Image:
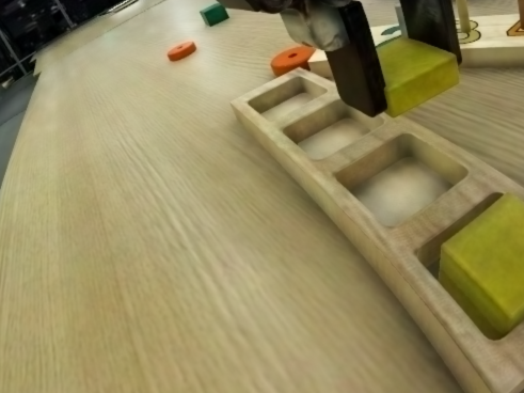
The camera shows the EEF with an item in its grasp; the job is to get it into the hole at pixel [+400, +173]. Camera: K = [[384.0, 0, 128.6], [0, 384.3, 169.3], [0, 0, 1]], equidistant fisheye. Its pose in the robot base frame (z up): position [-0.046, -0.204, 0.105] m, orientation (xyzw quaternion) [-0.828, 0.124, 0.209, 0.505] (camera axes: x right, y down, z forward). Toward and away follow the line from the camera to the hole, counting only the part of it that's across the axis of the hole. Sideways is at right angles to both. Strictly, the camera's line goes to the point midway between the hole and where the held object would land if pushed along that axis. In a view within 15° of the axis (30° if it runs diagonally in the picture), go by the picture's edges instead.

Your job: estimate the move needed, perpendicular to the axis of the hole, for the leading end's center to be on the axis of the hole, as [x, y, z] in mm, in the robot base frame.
[-13.5, -10.5, 0.0]
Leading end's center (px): [403, 86]
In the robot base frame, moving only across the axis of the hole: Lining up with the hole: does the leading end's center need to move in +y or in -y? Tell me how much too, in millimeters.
10 mm -y
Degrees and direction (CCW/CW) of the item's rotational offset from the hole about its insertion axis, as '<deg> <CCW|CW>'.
6 CW
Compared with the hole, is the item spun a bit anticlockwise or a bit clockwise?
clockwise
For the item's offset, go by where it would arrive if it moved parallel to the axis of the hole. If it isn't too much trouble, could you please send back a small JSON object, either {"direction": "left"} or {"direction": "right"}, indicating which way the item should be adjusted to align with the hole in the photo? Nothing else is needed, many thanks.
{"direction": "left"}
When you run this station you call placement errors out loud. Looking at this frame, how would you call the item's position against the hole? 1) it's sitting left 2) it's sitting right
2
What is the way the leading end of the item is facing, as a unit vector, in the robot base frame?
[0.01, 0.00, -1.00]
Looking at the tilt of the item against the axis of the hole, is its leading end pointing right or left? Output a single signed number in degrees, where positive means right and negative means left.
1
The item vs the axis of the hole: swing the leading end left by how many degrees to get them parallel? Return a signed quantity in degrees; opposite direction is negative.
1
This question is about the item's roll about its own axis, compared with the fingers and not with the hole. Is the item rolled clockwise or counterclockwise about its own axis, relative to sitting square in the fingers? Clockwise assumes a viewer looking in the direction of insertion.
Clockwise
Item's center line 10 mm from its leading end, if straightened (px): [397, 60]
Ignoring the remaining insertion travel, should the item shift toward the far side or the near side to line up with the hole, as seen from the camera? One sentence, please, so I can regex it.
It should shift toward the near side.
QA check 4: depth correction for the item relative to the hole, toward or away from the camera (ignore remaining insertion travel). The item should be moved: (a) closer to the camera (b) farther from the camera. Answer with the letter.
a
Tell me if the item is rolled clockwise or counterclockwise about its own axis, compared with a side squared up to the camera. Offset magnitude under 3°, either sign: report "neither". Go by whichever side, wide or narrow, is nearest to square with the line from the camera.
Counterclockwise
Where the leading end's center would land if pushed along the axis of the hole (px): [411, 145]
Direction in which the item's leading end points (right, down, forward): [0.48, 0.78, 0.40]
